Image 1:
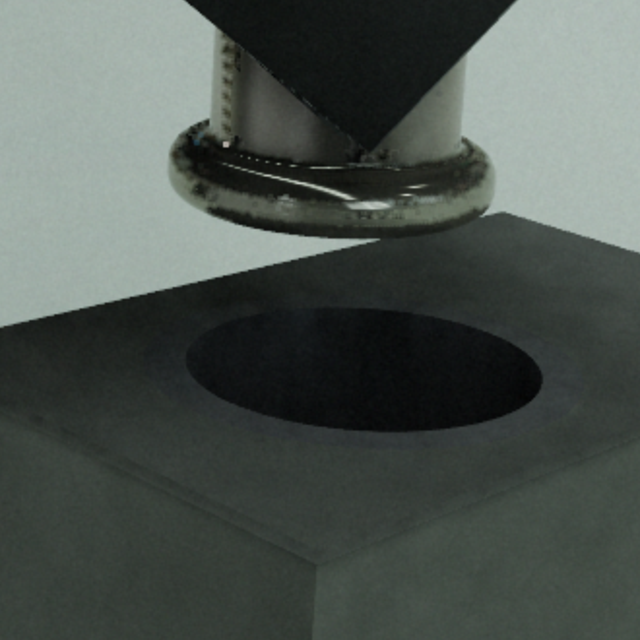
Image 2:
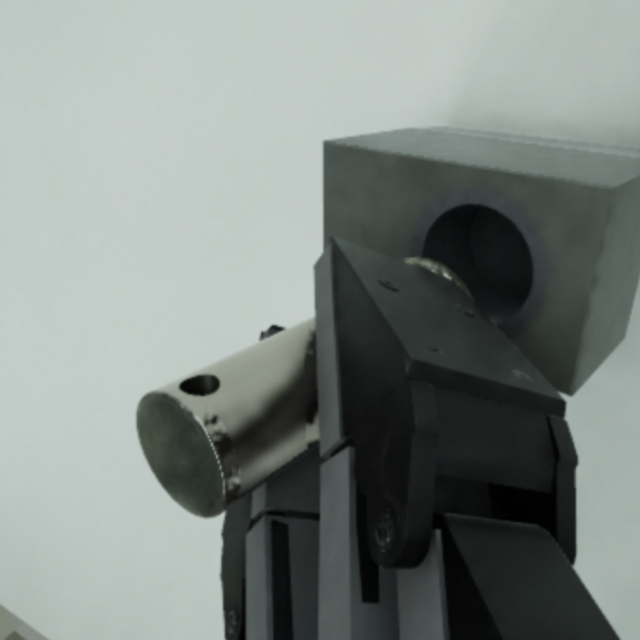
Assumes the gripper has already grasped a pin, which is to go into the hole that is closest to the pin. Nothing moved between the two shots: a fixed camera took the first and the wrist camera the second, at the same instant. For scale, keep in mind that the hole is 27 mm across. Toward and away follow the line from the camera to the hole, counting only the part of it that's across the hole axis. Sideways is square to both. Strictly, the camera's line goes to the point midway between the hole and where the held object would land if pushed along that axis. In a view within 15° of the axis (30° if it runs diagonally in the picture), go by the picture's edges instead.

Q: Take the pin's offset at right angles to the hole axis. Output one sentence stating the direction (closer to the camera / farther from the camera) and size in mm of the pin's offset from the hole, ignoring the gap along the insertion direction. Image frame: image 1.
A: The pin is 9.7 mm farther from the camera.
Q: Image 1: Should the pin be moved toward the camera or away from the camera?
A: toward the camera
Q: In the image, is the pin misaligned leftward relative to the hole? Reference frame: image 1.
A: Yes
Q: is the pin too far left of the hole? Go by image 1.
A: yes
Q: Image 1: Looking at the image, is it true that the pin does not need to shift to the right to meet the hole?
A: No
